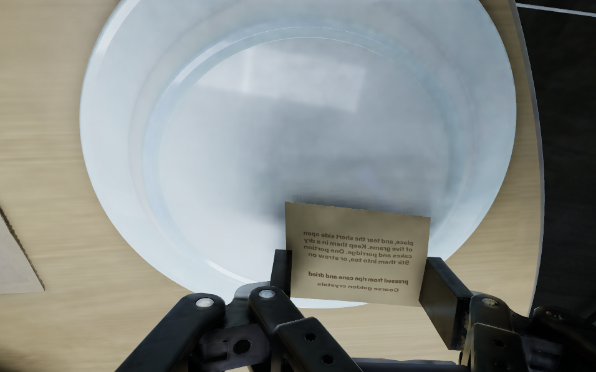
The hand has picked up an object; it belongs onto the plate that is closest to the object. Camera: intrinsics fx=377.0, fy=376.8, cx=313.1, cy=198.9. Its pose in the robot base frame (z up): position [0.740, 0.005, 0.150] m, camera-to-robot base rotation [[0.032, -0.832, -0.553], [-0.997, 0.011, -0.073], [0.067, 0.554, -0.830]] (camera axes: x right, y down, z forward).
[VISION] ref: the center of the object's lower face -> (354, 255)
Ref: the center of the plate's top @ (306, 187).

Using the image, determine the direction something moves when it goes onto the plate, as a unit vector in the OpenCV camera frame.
[-0.07, -0.55, 0.83]
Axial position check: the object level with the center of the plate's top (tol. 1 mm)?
no
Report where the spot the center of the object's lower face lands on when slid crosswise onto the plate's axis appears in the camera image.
(309, 209)
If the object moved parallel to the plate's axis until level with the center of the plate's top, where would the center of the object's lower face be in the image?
(348, 231)
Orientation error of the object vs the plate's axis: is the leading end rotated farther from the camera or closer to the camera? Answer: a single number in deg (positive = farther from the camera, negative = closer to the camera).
13
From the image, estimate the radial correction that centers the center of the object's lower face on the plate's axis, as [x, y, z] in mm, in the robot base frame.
[24.7, 20.2, 0.0]
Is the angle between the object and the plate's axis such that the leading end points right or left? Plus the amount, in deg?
1° right
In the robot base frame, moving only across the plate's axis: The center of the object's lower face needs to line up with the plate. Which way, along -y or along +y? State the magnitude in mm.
20.2 mm +y
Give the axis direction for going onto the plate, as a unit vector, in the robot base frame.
[0.00, 0.00, -1.00]
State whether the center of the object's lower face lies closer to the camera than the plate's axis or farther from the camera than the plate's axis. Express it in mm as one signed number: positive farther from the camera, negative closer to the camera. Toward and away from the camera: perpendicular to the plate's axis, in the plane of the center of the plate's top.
28.2
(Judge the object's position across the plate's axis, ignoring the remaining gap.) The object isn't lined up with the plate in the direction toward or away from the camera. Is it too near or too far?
Too far
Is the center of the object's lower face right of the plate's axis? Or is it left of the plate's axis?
right
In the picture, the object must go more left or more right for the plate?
More left
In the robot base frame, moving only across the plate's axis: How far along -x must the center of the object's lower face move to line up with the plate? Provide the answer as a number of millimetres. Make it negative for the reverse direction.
-24.7
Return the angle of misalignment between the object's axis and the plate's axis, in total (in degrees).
13
